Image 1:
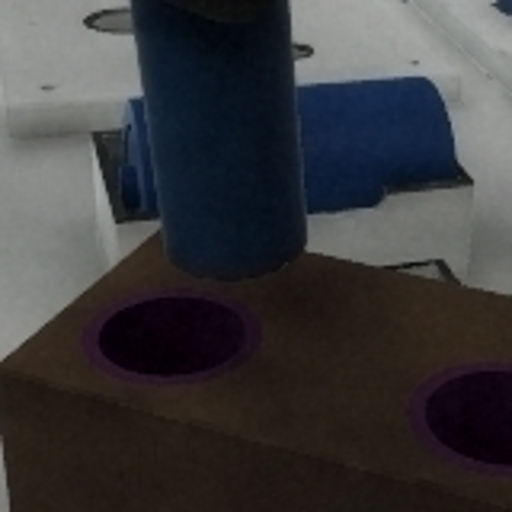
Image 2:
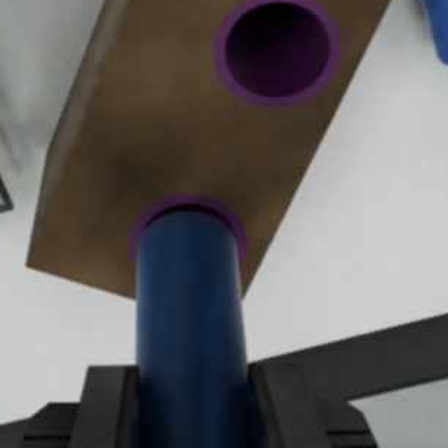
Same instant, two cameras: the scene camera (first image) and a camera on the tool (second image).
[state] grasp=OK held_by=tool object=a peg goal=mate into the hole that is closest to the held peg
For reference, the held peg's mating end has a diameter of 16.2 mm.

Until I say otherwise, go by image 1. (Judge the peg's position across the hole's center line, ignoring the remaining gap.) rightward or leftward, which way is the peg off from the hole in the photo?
rightward

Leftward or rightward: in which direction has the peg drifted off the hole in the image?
Rightward

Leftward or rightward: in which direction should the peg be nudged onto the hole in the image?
Leftward

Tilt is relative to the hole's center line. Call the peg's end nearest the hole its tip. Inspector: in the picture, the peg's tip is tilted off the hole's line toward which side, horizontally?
Right

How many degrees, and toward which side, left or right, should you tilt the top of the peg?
4.1 degrees, right
